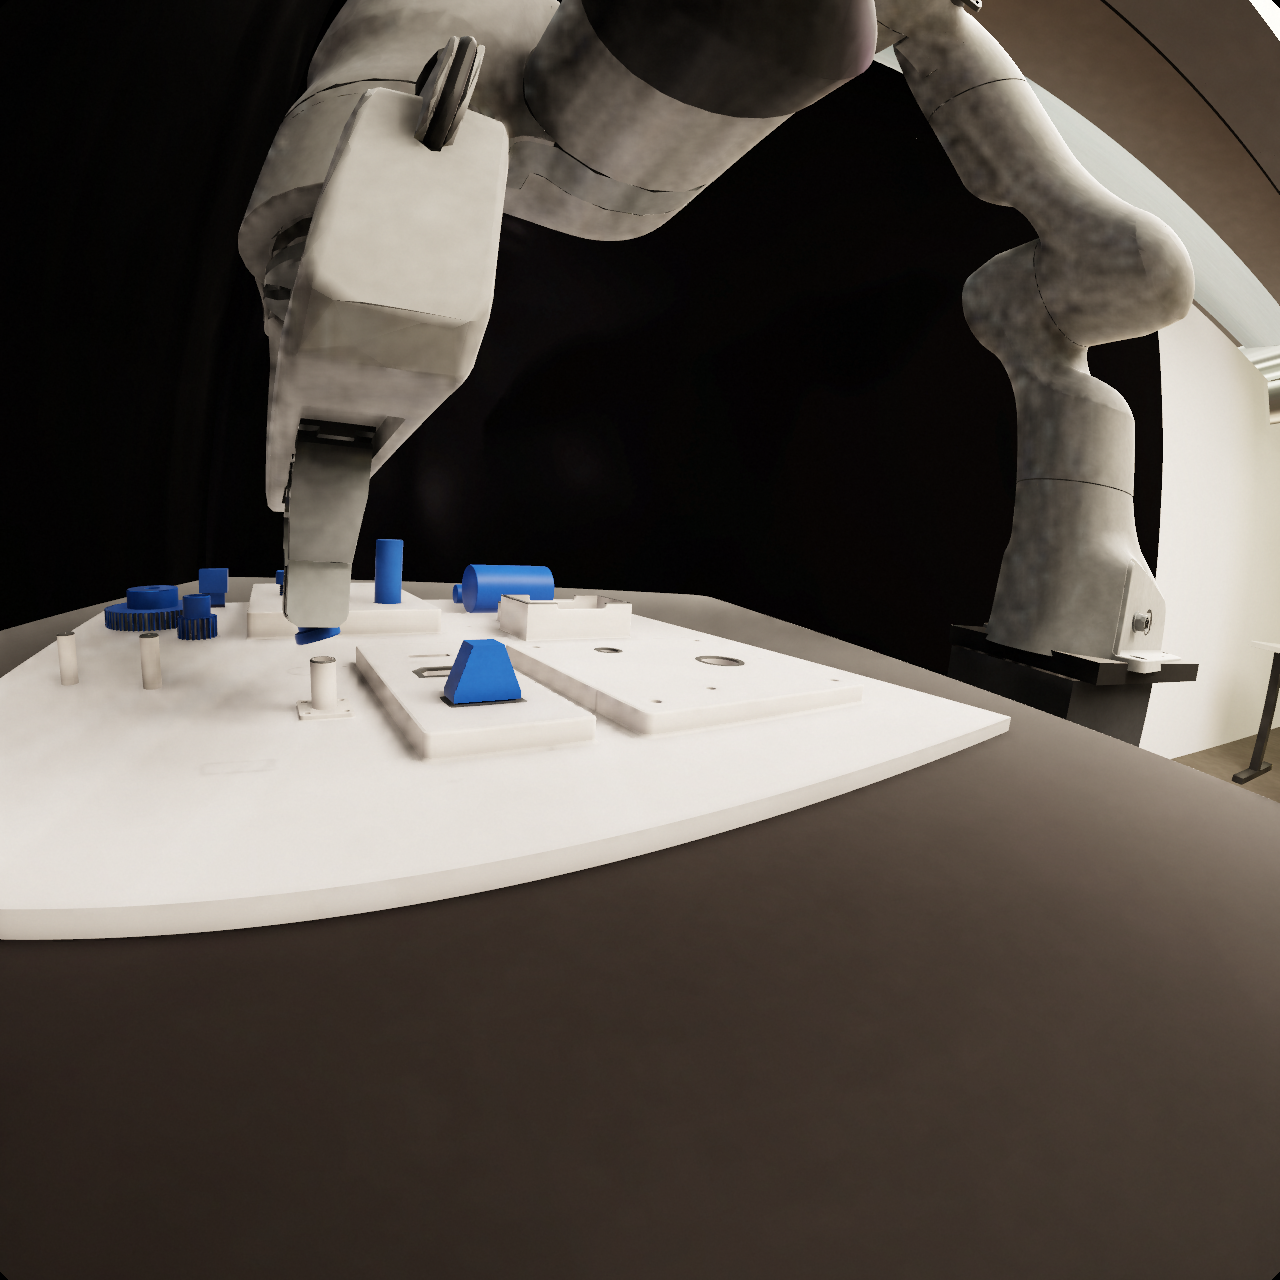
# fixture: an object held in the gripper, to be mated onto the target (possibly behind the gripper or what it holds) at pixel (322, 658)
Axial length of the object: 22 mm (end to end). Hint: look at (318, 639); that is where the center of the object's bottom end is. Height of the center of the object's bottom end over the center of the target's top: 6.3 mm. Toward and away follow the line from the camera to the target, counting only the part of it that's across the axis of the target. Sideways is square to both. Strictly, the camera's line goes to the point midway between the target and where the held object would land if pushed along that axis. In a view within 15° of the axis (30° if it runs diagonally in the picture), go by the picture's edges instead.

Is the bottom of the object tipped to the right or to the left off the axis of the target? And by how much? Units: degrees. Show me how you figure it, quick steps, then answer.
Bottom at (318, 639)
10 mm back along its center line: (310, 607)
If it were straight, that would be at (318, 606)
The difference has a component of 7.8 px to the left
At about 3.18 px/mm, that's 7.8 / 3.18 = 2.5 mm
Its back end leans asin(2.5 / 10) = 14° that way, so its bottom points to the right
So: right, 14°
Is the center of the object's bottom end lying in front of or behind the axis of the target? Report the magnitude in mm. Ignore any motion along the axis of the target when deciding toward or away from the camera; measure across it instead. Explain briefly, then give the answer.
Bottom at (318, 639), target at (322, 658)
Gap along the axis ≈ 6.3 mm
Pushed straight on, it lands at (319, 659)
Its miss has a component of 0.7 px toward the viewer
Scale that way ≈ 0.69 px/mm
Offset = 0.7 / 0.69 = 1.0 mm
So: in front, 1.0 mm
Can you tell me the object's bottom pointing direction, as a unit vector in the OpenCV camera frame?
[0.19, 0.96, 0.20]
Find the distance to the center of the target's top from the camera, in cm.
19.8 cm
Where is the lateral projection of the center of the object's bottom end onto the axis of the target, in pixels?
(322, 638)
